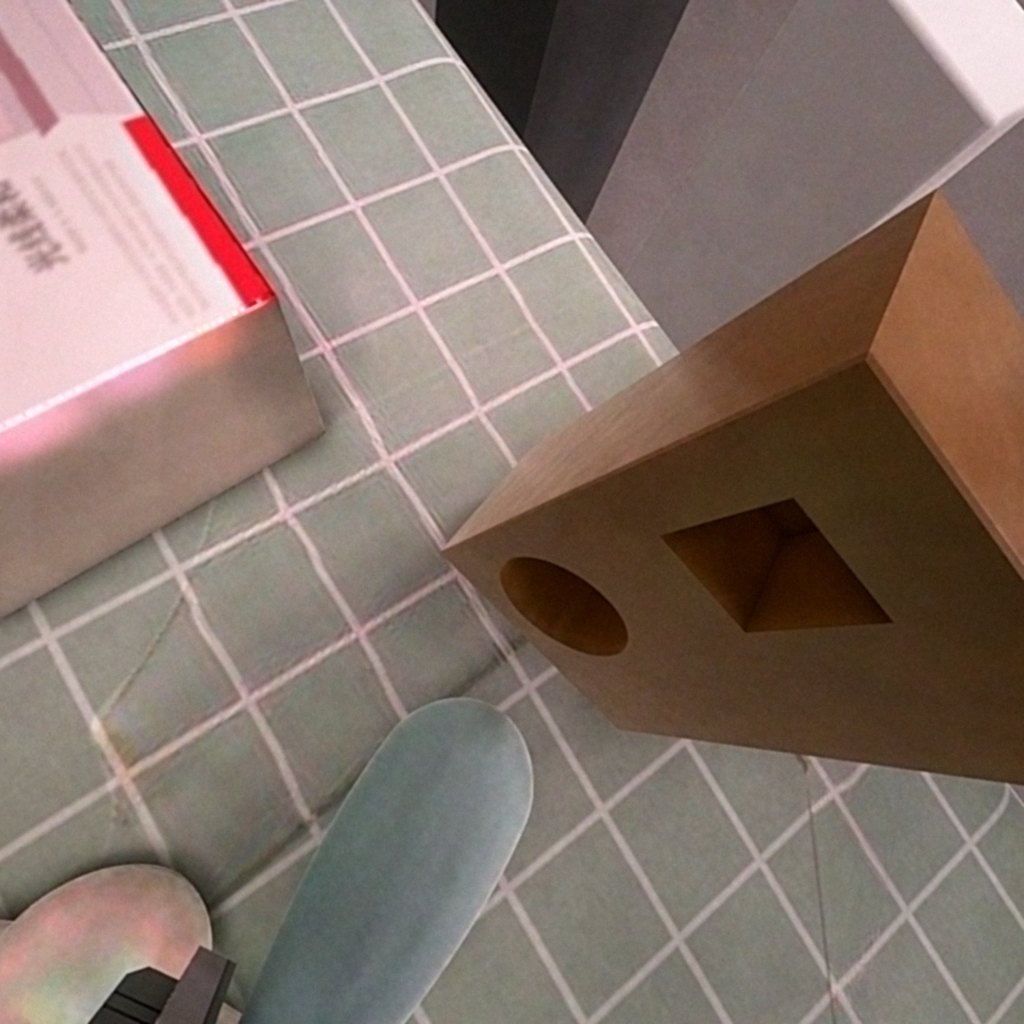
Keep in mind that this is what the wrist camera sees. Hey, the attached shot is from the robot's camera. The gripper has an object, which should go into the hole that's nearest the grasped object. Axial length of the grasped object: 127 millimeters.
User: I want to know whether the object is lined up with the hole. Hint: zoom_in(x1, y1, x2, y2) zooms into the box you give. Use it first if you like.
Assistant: zoom_in(120, 394, 750, 1024)
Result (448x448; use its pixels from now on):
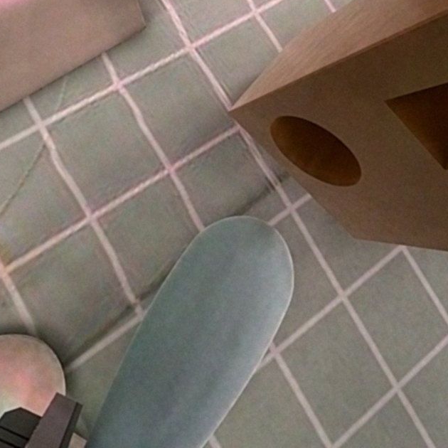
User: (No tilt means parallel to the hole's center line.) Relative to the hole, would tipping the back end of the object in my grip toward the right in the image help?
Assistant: No
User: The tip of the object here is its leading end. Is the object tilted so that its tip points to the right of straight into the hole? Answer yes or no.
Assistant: no
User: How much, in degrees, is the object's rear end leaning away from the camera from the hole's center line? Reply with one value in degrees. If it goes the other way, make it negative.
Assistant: 1
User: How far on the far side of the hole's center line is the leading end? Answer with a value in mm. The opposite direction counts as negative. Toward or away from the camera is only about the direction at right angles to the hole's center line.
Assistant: 7
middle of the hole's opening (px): (313, 152)
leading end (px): (267, 224)
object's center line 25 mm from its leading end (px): (216, 311)
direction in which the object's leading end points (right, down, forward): [0.50, -0.70, 0.51]
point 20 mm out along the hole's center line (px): (277, 206)
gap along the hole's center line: 24 mm
